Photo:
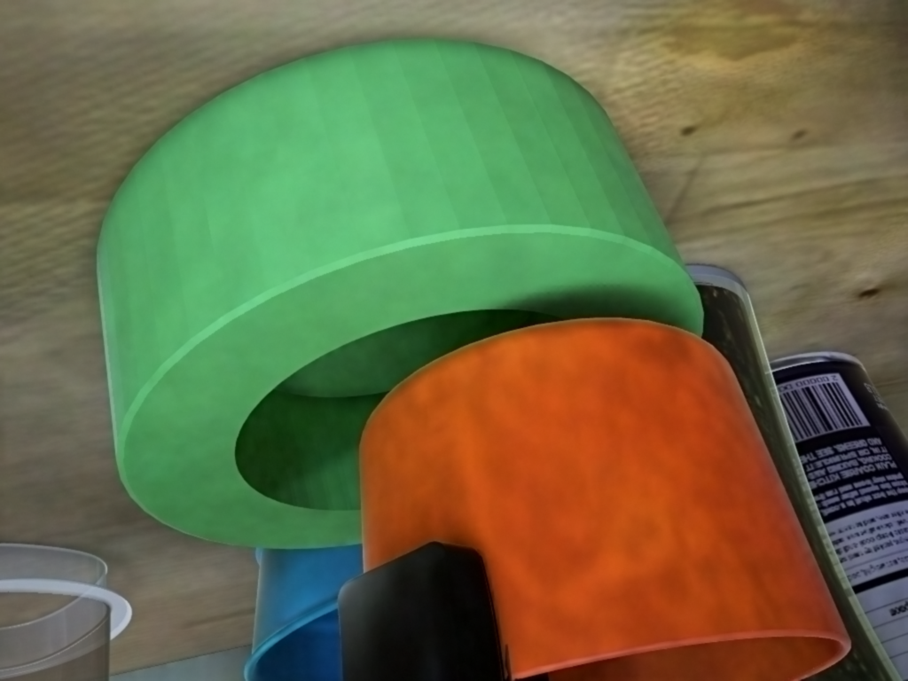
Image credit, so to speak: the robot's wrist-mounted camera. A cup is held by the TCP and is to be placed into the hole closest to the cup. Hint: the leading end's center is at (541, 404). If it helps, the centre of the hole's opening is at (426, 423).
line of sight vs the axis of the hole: 63°
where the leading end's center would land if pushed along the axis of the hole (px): (528, 370)
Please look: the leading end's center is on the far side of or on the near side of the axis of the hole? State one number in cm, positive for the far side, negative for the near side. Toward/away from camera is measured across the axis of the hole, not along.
-0.7
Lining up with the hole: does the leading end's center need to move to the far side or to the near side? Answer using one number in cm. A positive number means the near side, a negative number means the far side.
-0.7
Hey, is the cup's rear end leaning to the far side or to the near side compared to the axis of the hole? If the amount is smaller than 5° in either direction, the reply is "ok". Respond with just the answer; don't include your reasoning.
ok
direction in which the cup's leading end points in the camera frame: [-0.16, -0.86, 0.49]
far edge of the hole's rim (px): (457, 490)
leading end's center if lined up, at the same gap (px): (436, 457)
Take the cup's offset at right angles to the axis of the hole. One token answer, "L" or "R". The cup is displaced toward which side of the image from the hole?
R
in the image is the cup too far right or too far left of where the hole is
too far right
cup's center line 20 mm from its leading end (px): (565, 511)
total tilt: 7°
